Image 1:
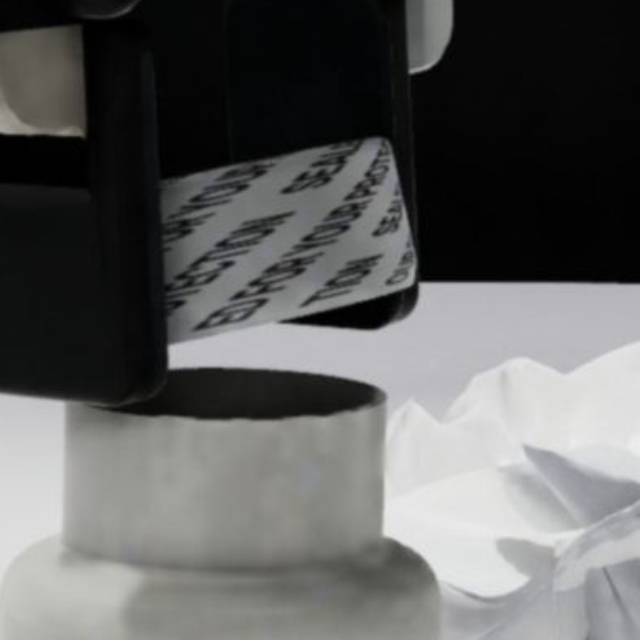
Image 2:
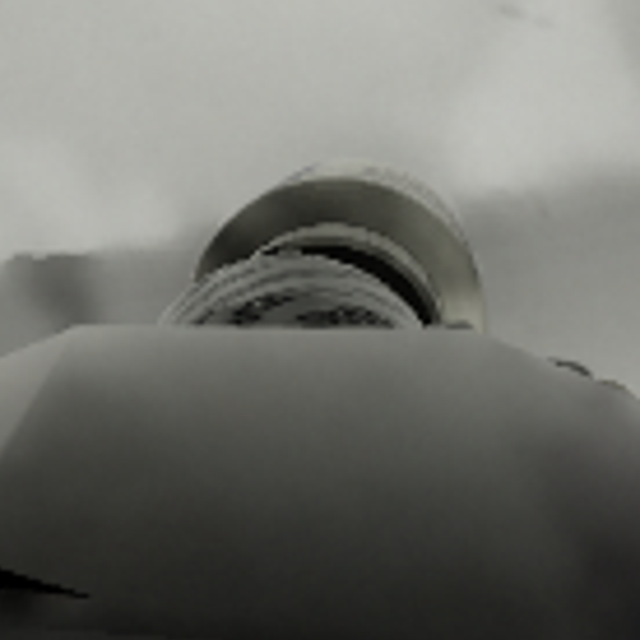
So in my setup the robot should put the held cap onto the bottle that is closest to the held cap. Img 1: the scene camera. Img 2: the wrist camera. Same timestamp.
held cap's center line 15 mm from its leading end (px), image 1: (208, 185)
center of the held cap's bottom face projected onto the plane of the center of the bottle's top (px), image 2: (291, 379)
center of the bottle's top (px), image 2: (323, 358)

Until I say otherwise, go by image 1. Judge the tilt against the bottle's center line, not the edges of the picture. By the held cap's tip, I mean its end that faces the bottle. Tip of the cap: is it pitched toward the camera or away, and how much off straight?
Toward, 5.9°

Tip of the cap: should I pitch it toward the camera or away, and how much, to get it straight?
Away, 5.9°

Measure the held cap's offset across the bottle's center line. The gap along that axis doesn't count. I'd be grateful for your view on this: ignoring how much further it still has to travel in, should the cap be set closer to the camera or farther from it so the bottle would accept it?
closer
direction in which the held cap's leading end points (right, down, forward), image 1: [0.21, 0.98, 0.00]
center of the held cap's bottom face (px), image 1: (238, 323)
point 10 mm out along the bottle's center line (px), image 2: (318, 372)
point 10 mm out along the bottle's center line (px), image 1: (229, 297)

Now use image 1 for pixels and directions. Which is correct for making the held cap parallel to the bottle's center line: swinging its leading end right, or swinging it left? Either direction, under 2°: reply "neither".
left
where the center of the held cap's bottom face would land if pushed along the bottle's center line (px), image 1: (236, 384)
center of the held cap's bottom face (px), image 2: (287, 389)
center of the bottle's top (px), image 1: (227, 392)

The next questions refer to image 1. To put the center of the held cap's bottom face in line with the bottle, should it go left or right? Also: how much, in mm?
left, 1.0 mm

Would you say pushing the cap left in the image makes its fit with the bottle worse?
No
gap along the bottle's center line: 6.6 mm
